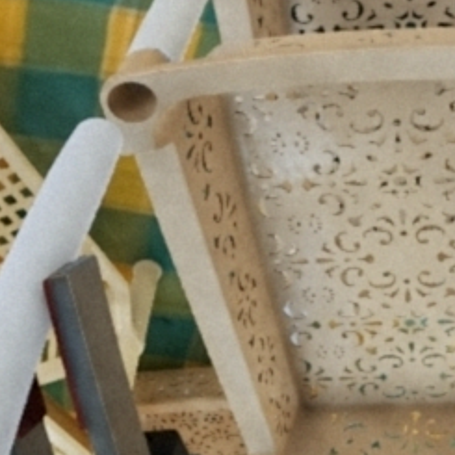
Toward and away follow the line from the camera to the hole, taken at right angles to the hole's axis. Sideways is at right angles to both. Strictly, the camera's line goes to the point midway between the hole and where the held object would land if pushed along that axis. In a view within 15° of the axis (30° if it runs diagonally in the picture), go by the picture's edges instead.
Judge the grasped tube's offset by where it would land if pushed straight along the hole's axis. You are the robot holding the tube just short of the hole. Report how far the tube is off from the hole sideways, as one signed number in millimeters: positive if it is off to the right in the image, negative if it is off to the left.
-5 mm

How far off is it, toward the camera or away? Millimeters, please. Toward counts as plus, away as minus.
-4 mm

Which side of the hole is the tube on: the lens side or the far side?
the far side

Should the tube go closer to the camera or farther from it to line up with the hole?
Closer

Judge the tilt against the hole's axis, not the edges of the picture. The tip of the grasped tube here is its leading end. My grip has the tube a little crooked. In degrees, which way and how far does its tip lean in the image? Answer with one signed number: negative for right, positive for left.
-3°

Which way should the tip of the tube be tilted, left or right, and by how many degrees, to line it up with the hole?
Left, 3 degrees

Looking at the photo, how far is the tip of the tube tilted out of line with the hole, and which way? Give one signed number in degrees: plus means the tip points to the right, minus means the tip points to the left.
3°

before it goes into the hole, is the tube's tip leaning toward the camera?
no
